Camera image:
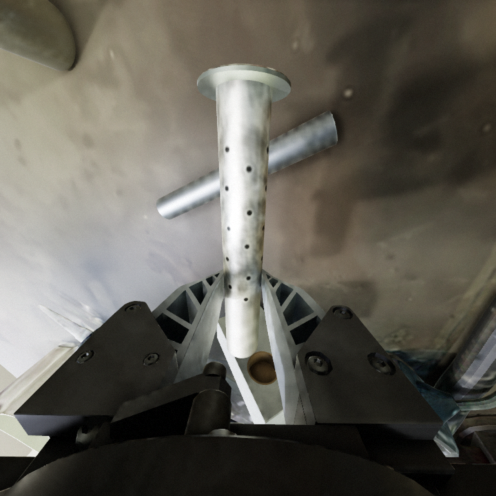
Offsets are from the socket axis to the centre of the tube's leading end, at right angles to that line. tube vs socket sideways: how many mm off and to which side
18.1 mm, left
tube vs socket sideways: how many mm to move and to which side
18.1 mm, right
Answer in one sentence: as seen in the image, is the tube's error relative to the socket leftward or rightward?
Its error is leftward.
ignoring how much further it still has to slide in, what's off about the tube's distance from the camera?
it's too close
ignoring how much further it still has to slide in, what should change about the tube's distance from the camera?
make it farther
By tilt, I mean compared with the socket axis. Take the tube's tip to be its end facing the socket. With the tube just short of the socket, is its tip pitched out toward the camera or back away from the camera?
Out toward the camera
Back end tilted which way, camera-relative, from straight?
Away from the camera.
